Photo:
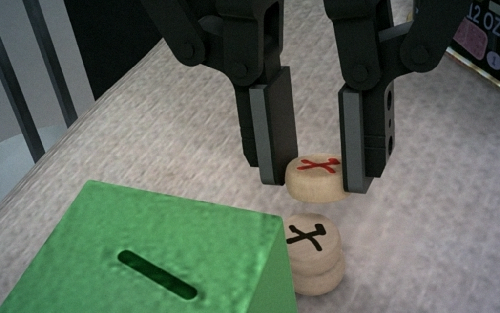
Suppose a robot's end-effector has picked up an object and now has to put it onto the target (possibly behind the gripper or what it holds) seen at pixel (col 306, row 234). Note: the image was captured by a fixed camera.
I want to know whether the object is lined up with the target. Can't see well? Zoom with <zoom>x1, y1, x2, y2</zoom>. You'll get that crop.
<zoom>260, 150, 420, 310</zoom>
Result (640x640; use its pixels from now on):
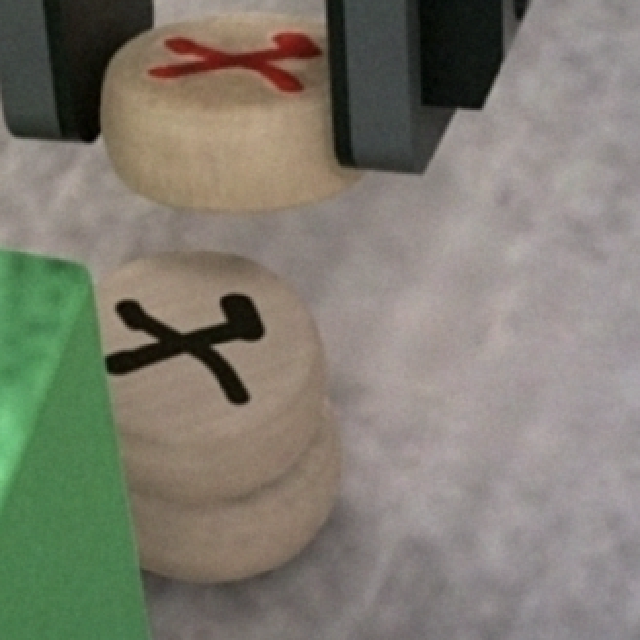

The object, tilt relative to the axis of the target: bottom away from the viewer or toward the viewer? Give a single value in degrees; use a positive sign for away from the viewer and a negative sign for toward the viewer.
-20.4

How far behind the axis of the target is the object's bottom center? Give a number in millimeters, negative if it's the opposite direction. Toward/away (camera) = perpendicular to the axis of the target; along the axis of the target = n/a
5.3

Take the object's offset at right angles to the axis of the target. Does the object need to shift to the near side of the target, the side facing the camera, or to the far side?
near

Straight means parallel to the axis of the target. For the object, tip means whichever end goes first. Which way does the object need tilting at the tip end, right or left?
Right

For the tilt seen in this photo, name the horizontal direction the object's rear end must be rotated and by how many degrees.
Left, 1.6°

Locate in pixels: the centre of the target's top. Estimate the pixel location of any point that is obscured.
(187, 336)

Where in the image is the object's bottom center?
(244, 163)

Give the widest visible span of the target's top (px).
259 px

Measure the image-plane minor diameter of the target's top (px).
190 px

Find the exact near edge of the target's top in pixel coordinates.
(194, 436)

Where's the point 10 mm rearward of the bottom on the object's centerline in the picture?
(239, 57)

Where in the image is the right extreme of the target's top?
(318, 327)

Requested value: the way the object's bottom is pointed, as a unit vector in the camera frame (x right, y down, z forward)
[0.08, 0.93, 0.36]

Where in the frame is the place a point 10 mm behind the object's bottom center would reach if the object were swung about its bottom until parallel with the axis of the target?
(238, 80)

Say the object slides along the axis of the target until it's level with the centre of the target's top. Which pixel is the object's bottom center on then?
(253, 288)
